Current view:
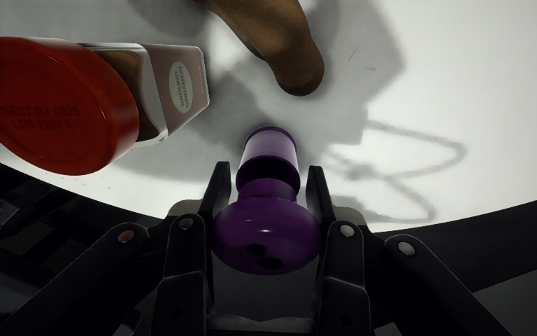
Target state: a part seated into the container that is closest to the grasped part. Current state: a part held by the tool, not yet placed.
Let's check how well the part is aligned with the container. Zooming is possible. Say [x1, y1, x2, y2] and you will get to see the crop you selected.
[190, 60, 390, 260]
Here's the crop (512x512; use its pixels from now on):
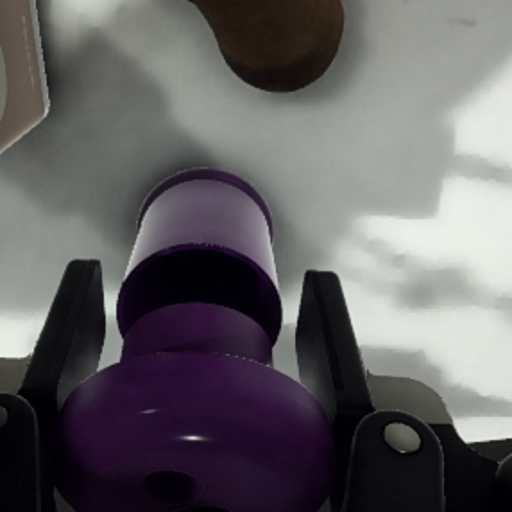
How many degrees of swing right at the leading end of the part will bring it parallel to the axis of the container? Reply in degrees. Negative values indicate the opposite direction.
1
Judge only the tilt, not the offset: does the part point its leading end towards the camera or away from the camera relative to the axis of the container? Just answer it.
Towards
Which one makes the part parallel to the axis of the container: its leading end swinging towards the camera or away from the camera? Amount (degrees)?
Away, 14°
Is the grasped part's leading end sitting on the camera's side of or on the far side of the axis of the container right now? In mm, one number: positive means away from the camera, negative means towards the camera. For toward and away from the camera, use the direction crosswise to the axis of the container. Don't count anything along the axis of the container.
-12
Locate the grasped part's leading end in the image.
(197, 355)
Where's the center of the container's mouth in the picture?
(198, 318)
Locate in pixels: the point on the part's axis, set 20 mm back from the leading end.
(193, 449)
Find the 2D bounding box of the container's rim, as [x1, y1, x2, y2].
[122, 248, 276, 379]
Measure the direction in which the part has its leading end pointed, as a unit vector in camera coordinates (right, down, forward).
[0.03, -0.68, 0.74]
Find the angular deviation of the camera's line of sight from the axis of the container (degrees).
33°
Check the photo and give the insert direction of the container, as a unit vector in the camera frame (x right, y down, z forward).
[0.04, -0.48, 0.88]
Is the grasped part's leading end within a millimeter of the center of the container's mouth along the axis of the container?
No
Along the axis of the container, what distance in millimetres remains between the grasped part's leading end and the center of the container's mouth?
32 mm
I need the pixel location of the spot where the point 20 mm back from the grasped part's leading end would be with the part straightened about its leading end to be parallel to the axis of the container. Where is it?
(192, 430)
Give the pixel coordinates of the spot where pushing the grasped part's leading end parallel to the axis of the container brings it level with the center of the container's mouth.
(202, 276)
